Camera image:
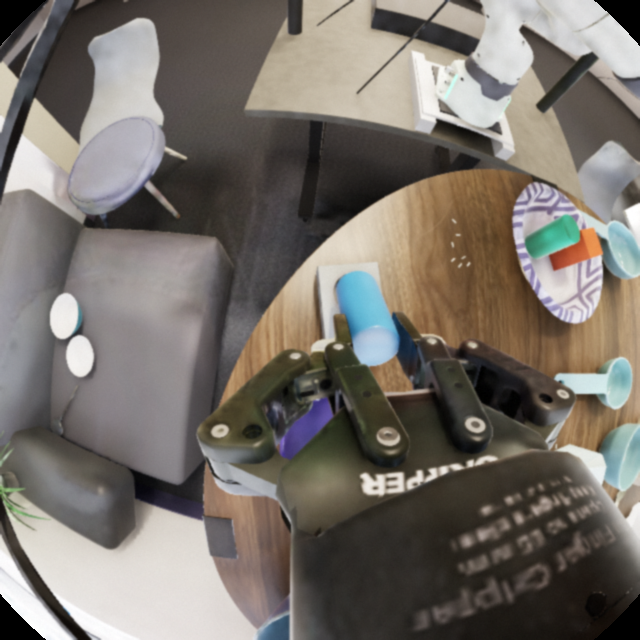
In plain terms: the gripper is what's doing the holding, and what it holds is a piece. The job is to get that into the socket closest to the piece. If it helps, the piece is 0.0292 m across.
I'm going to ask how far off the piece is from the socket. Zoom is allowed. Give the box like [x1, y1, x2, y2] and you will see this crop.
[220, 210, 440, 430]
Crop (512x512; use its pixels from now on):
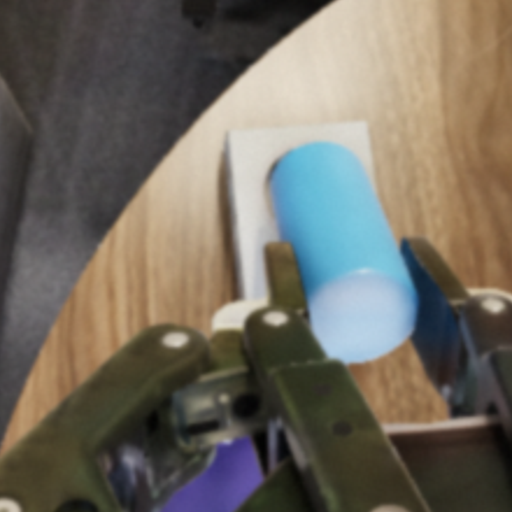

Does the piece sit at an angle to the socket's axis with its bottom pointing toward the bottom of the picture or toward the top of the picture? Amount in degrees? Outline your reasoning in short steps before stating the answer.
Bottom at (318, 183)
50 mm back along its center line: (350, 292)
If it were straight, that would be at (358, 138)
The difference has a component of 146.1 px toward the bottom of the picture
At about 4.27 px/mm, that's 146.1 / 4.27 = 34.2 mm
Its upper end leans asin(34.2 / 50) = 43° that way, so its bottom points toward the top of the picture
=> Up, 43 degrees

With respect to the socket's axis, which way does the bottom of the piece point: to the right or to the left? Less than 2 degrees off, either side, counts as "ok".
ok

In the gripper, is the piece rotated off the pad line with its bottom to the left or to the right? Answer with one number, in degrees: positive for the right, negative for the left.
-2

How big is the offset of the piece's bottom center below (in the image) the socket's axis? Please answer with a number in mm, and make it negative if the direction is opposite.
+0.4

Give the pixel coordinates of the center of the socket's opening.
(310, 191)

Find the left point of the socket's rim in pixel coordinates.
(263, 191)

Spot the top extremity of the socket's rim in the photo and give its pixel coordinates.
(309, 146)

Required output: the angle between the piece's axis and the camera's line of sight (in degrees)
33 degrees

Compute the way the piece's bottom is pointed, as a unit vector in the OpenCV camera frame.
[-0.06, -0.61, 0.79]

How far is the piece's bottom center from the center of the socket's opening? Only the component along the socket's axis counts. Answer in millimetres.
Unclear at this size: about 6 to 29 mm. A closer look would settle it.

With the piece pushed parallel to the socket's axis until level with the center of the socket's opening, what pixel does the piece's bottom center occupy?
(309, 193)

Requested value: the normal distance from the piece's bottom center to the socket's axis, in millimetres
0.4 mm
